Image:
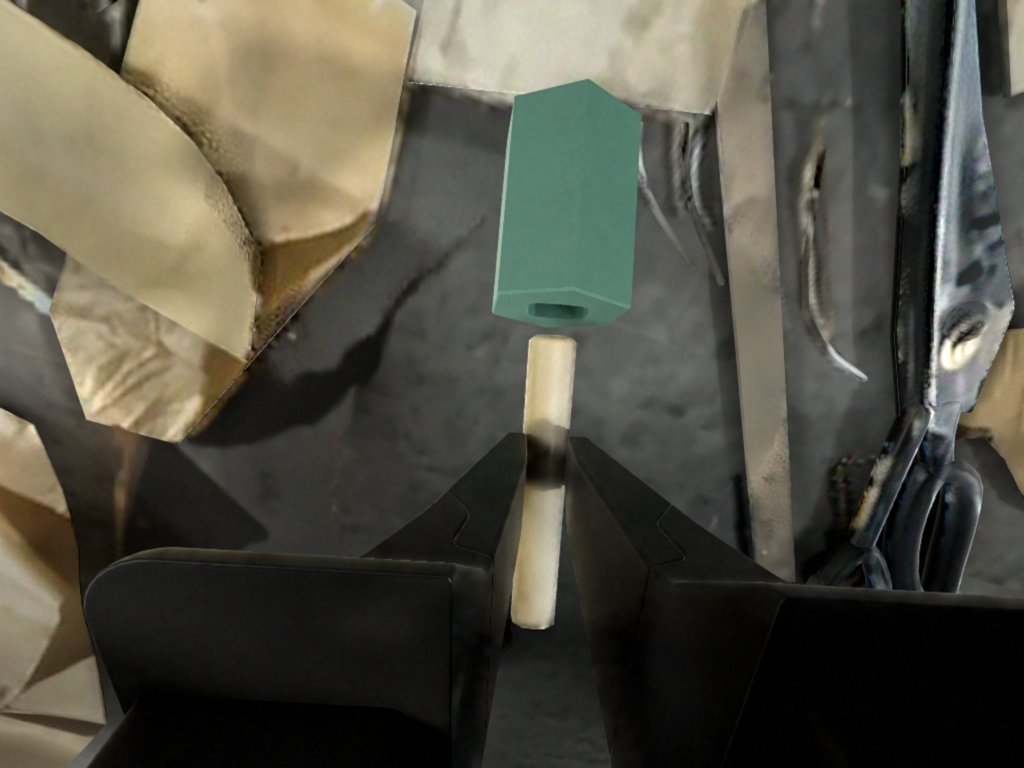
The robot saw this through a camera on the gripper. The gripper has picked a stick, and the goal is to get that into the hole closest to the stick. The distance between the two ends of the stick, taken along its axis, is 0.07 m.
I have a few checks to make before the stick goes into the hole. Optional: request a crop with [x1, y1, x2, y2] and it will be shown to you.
[420, 260, 700, 540]
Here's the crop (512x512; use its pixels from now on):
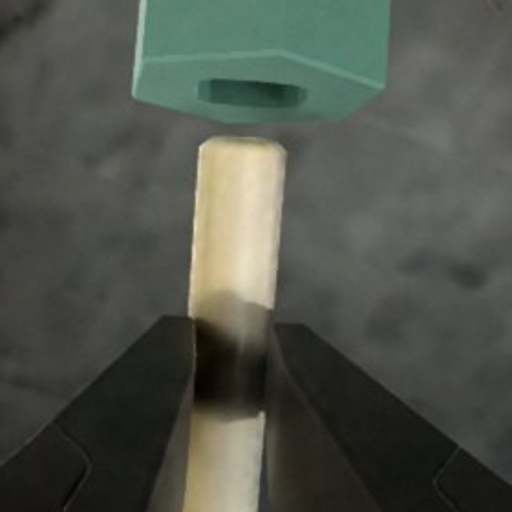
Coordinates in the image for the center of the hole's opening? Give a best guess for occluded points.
[250, 94]
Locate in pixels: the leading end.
[243, 138]
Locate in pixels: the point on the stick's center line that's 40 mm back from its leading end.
[221, 445]
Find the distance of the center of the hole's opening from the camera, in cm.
10.5 cm
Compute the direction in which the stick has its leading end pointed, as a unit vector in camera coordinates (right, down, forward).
[0.06, -0.99, -0.16]
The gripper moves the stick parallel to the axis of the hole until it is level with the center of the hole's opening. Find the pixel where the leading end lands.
[245, 108]
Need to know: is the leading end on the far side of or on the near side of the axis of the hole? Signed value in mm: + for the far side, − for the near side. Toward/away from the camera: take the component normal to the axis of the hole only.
6
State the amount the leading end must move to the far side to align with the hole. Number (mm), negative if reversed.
-6
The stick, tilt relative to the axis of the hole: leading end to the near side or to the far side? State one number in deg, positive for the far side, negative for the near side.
-16
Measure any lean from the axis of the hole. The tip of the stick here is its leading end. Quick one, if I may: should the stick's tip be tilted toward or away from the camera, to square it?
Away
